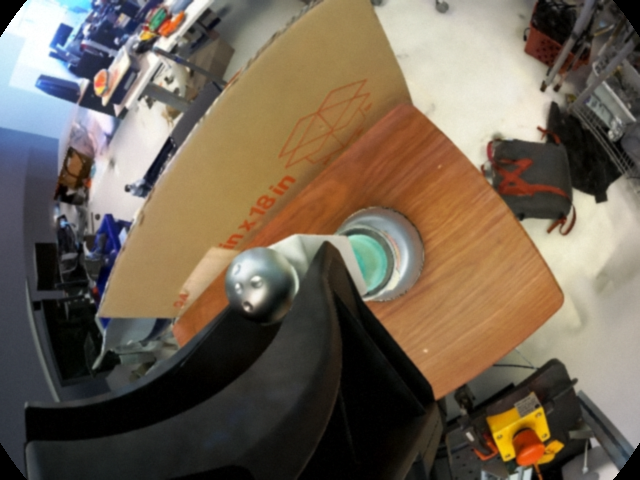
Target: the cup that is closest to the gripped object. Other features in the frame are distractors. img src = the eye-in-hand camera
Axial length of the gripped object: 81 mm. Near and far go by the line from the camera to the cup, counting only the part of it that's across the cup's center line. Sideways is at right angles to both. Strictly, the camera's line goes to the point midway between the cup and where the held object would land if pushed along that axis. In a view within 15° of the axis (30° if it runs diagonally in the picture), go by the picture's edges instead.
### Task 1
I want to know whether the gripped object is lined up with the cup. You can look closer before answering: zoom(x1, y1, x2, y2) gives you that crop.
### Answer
zoom(190, 190, 380, 380)
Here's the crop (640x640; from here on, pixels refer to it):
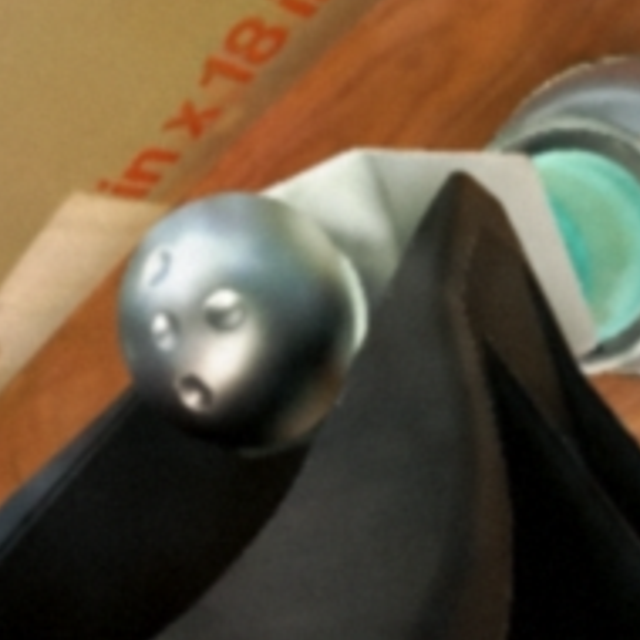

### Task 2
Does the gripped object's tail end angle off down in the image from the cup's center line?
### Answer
no

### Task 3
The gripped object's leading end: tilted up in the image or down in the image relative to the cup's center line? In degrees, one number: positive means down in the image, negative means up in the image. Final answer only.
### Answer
4

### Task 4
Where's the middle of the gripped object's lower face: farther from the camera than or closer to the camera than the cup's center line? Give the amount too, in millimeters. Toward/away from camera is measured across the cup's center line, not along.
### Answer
0.1 mm farther
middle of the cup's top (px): [481, 280]
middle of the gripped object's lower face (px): [475, 283]
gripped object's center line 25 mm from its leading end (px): [415, 293]
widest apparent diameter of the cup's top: 213 px
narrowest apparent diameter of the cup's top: 199 px
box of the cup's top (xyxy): [383, 172, 585, 385]
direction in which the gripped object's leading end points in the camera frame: [0.39, 0.06, 0.92]
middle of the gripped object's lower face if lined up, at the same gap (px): [475, 282]
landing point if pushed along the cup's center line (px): [480, 281]
